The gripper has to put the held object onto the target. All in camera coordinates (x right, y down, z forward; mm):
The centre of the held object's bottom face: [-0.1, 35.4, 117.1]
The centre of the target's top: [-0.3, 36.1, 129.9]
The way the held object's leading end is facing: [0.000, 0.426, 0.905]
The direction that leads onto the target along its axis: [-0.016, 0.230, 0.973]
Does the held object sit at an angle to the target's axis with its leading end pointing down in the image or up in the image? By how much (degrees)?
Down, 11.9°
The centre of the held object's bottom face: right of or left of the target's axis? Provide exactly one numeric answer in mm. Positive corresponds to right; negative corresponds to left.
0.0
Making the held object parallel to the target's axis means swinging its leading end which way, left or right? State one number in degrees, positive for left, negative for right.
0.9
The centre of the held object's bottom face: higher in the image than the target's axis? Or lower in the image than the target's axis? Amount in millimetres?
Lower, 2.3 mm
